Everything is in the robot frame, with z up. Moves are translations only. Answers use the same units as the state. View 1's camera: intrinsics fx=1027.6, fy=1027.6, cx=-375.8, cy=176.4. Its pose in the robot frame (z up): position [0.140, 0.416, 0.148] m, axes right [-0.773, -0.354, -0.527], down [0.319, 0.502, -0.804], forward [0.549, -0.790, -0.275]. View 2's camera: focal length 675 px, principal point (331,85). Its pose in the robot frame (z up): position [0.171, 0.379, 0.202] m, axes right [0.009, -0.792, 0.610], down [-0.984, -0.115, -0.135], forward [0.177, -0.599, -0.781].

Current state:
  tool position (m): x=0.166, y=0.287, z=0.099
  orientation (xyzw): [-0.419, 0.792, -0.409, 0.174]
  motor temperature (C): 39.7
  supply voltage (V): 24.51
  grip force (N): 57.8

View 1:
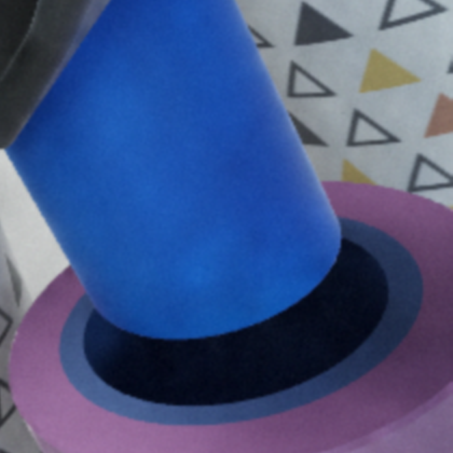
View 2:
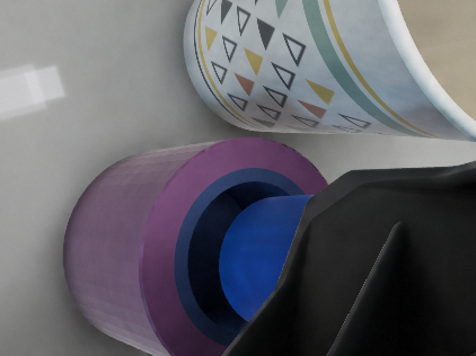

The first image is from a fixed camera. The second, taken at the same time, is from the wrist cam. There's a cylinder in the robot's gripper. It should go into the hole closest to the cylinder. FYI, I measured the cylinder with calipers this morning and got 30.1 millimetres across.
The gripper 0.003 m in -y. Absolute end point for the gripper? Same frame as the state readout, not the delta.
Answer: x=0.166, y=0.284, z=0.099
